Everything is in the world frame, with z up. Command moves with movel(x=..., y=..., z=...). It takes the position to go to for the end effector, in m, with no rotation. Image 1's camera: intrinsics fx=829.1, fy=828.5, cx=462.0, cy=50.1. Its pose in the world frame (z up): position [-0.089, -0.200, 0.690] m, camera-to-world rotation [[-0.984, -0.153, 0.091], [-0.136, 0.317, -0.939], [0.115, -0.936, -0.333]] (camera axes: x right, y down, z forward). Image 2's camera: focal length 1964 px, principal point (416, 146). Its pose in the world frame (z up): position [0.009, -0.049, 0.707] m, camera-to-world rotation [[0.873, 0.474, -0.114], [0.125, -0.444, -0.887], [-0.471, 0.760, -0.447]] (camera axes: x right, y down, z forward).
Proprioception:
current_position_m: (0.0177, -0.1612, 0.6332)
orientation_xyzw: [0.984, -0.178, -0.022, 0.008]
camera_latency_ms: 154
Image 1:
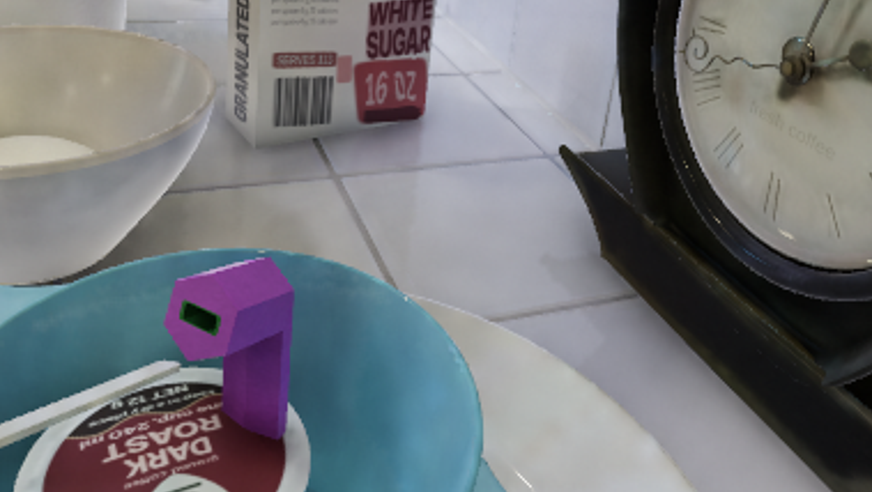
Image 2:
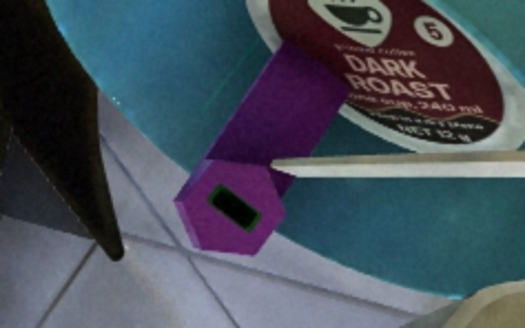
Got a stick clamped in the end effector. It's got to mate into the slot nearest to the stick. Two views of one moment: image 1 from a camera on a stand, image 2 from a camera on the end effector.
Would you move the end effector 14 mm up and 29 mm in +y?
movel(x=0.0177, y=-0.1322, z=0.6472)
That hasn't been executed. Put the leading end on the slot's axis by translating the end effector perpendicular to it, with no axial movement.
movel(x=0.0142, y=-0.1633, z=0.6417)
